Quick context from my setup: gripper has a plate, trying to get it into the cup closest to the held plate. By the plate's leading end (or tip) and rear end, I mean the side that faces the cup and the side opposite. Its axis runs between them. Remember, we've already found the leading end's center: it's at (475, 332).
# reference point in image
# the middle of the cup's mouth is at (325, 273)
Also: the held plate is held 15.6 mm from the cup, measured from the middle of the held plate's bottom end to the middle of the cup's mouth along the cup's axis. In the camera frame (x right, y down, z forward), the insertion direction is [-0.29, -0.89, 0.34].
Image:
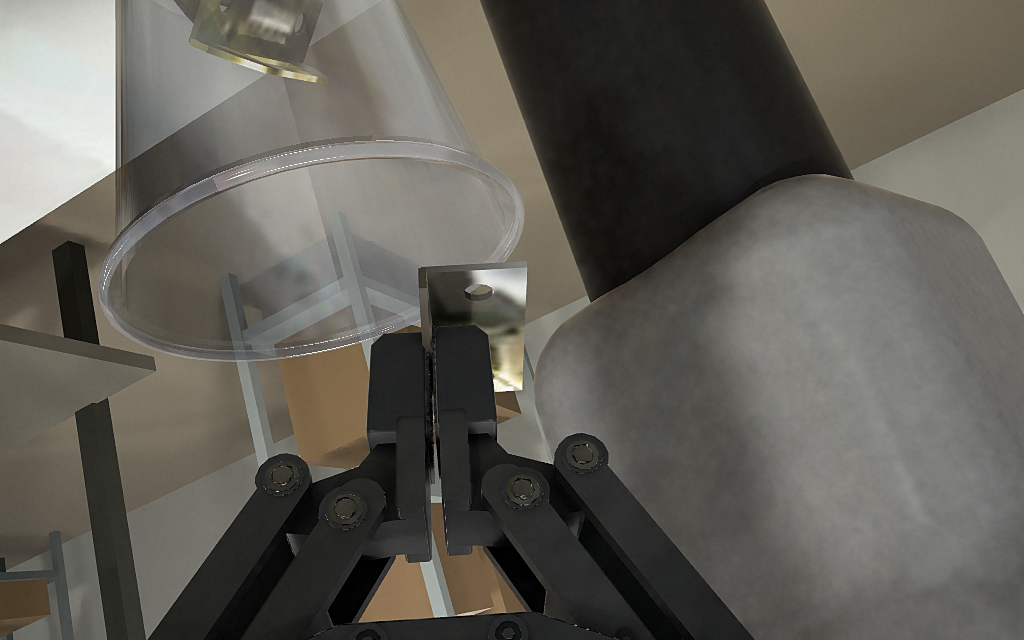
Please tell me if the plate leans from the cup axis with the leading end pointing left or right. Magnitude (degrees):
Right, 13°

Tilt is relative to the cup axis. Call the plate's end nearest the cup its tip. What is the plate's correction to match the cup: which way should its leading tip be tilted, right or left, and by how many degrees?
Left, 13 degrees

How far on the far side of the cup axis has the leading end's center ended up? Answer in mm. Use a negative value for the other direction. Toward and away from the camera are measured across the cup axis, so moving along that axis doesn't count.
+5.0

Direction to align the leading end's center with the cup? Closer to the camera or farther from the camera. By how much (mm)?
Closer, 5.0 mm

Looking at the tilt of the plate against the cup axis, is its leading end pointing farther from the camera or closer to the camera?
Farther

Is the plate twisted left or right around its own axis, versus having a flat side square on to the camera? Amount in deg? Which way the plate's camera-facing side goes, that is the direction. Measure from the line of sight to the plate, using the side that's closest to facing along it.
Right, 1°

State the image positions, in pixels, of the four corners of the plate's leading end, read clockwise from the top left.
(418, 266), (526, 260), (521, 384), (434, 390)

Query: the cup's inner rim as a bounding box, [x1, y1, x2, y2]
[117, 161, 510, 356]

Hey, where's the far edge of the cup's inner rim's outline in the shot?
(355, 340)

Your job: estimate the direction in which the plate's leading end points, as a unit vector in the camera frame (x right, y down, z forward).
[-0.07, -0.84, 0.53]

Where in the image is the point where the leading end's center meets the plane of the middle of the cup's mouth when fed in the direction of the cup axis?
(450, 252)

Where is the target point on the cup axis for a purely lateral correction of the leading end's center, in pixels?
(347, 357)

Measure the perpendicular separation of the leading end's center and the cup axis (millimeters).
22.1 mm
